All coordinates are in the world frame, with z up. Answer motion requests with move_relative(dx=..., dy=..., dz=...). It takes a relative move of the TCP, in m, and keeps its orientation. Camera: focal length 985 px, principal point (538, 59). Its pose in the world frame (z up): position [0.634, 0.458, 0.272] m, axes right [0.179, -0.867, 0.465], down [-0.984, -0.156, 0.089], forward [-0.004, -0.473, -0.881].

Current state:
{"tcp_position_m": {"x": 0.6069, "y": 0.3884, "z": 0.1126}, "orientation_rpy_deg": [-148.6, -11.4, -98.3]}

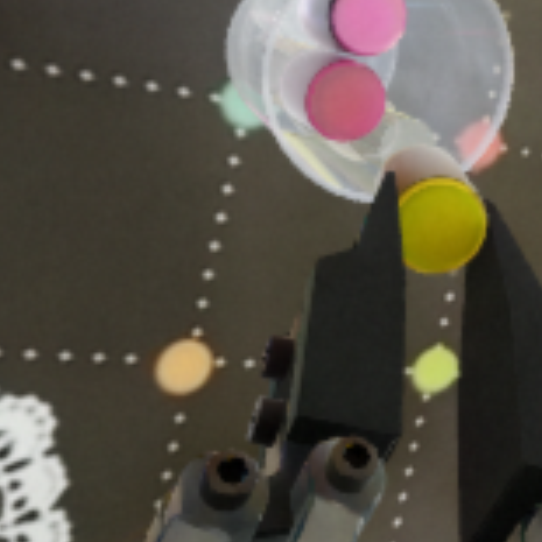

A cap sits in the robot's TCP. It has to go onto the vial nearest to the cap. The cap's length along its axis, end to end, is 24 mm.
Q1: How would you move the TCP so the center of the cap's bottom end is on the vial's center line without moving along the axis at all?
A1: move_relative(dx=0.0044, dy=-0.0051, dz=0.0000)
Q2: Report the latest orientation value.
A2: [-148.6, -11.4, -98.3]
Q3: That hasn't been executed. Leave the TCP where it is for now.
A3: move_relative(dx=0.0000, dy=0.0000, dz=0.0000)
